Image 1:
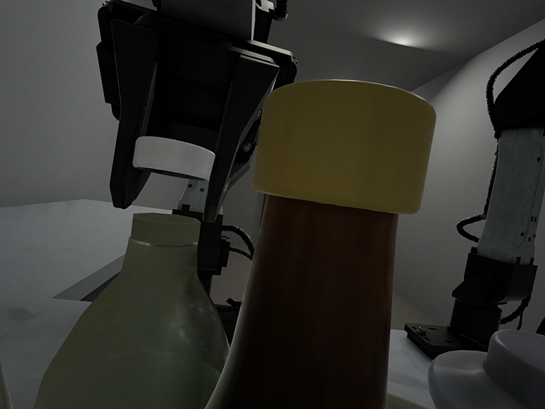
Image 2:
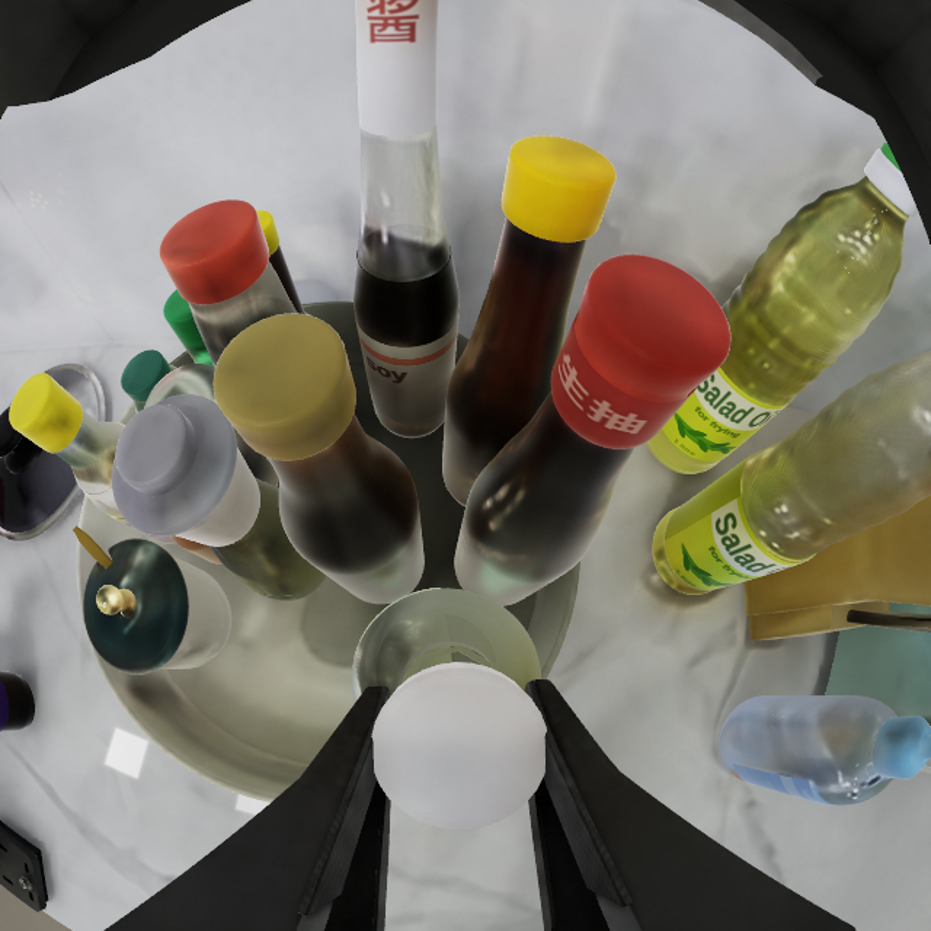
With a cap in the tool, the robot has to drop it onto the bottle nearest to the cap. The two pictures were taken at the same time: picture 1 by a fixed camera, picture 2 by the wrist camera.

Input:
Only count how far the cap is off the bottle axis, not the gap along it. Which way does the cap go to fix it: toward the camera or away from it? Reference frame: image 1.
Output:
Toward the camera, 6.2 mm.

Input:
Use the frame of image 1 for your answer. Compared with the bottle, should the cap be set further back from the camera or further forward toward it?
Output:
Further forward

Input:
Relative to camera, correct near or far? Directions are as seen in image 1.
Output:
Near

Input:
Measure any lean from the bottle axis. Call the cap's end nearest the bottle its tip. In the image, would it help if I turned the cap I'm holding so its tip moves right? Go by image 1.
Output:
Yes

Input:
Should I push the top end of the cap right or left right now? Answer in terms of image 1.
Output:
Left

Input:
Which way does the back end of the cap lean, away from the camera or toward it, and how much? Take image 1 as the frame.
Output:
Away from the camera, 4 degrees.

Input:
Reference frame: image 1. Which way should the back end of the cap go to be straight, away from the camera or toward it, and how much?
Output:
Toward the camera, 4 degrees.

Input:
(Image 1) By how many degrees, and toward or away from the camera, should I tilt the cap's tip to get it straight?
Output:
4 degrees, away from the camera.
